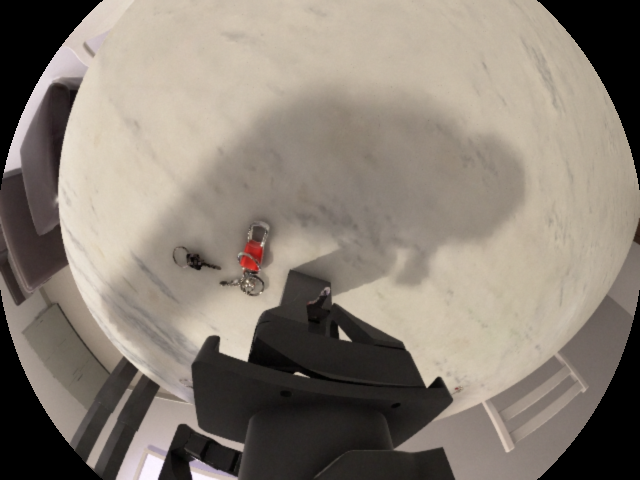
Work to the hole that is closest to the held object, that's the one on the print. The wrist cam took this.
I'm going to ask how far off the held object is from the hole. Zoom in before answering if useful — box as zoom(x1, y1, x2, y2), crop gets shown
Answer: zoom(250, 250, 350, 350)
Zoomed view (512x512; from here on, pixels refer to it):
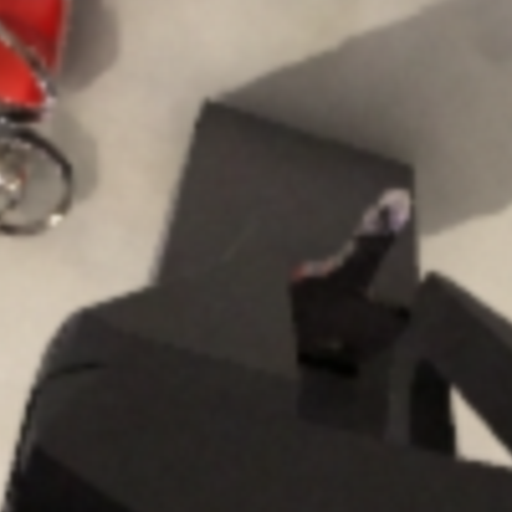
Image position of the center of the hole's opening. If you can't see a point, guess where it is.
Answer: [283, 351]
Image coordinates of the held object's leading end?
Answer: [303, 347]
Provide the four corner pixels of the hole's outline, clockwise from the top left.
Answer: [206, 320], [359, 365], [359, 380], [203, 335]
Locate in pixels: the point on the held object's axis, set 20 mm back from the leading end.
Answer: [341, 290]
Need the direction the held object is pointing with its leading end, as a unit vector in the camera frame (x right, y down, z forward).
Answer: [-0.31, 0.69, 0.66]
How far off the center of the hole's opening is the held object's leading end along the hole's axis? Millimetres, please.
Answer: 2.4 mm
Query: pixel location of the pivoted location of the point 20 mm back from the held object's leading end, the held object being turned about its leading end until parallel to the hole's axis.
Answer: [346, 255]
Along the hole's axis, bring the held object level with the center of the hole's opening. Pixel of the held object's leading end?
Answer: [298, 357]
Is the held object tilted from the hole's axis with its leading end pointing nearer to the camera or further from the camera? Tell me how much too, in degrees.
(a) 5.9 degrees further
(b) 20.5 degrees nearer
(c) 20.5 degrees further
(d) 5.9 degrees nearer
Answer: c
